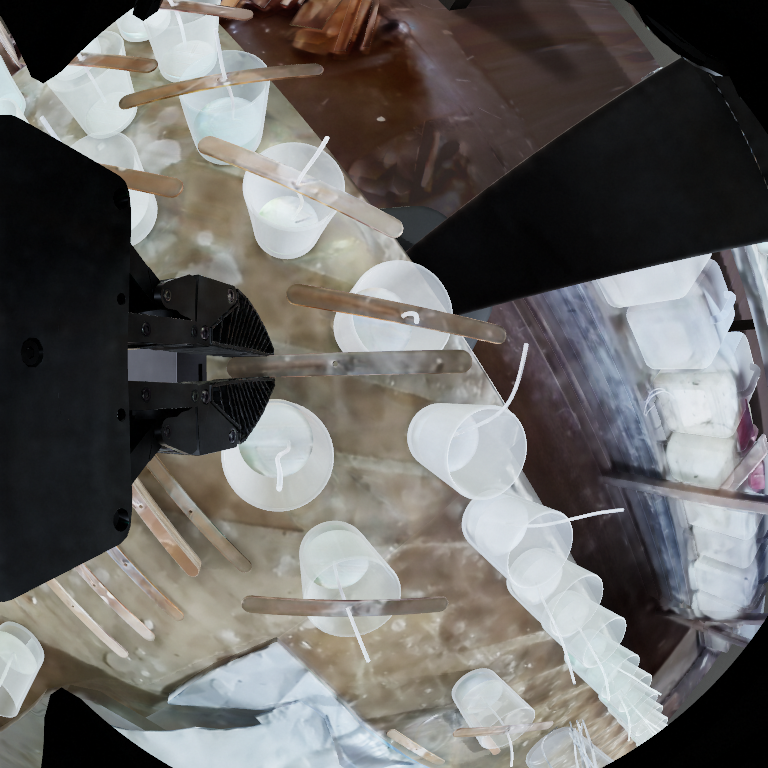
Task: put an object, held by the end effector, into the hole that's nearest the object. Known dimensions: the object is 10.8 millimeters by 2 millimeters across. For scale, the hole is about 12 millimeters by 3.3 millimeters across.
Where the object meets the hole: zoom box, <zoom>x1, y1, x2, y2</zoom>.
<zoom>160, 300, 300, 440</zoom>
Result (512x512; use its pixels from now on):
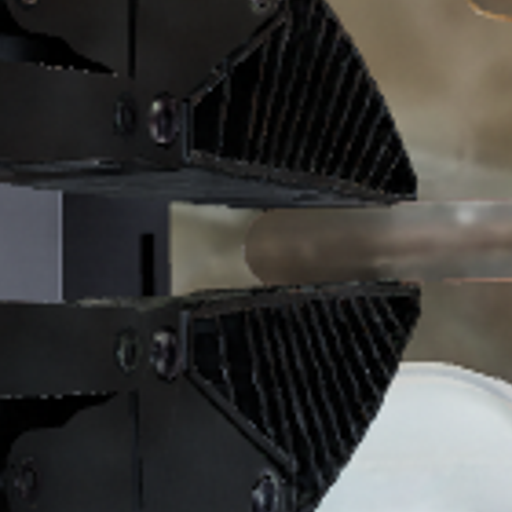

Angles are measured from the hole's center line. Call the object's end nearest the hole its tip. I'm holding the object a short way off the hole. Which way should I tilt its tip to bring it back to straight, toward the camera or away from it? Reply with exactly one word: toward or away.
away

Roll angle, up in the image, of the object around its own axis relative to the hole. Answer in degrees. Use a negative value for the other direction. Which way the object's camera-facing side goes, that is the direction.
1

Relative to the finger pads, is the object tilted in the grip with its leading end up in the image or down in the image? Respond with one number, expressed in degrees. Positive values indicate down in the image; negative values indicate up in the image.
0
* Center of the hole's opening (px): [147, 273]
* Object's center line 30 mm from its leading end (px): [444, 241]
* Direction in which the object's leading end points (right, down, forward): [-0.99, 0.02, 0.10]
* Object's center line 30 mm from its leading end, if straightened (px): [432, 244]
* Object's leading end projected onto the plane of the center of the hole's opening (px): [154, 251]
